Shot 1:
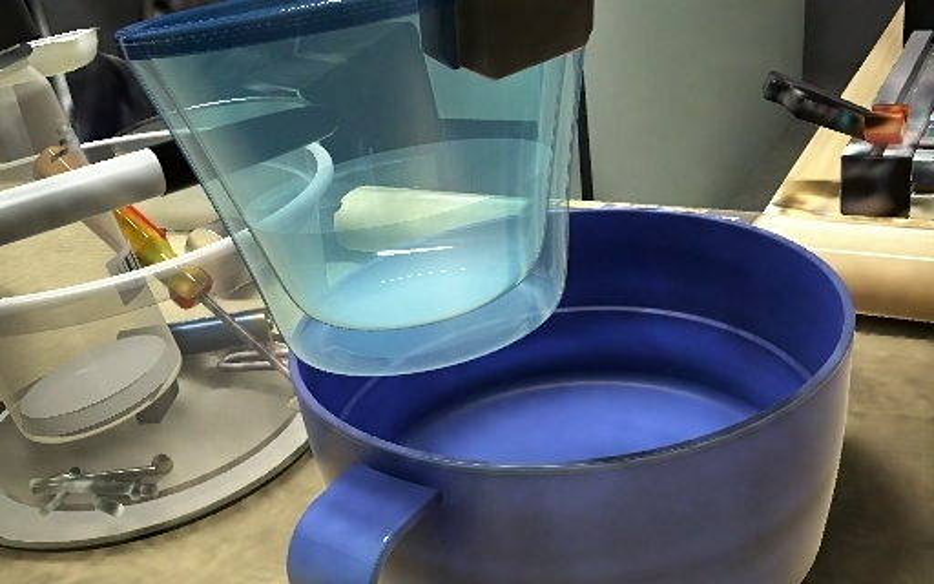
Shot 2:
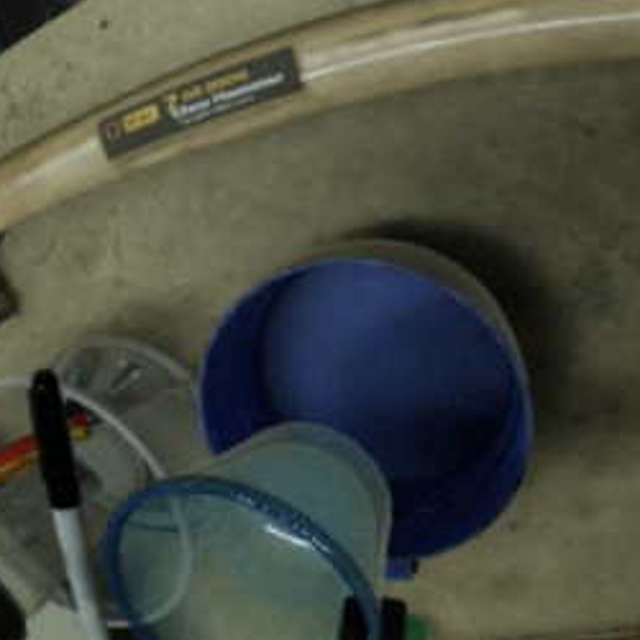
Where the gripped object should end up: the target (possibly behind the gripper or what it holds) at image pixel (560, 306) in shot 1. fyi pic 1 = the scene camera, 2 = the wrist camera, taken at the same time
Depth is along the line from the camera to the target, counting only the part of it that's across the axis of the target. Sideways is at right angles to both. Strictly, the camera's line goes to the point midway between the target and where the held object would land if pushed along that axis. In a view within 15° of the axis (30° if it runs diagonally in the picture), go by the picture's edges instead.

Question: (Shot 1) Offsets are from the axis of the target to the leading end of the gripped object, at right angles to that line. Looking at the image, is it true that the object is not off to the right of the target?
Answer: Yes
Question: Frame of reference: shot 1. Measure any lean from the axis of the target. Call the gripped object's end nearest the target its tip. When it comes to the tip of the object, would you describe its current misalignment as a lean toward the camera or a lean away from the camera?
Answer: Toward
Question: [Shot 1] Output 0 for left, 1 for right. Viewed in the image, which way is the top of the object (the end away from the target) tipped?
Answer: 0
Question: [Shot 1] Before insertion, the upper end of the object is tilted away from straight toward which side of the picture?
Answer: Left
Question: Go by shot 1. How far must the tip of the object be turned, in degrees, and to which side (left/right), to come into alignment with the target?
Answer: 3 degrees, left
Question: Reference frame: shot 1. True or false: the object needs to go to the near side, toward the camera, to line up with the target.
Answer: False
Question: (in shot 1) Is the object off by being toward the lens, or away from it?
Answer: Toward the lens, 6.0 mm.
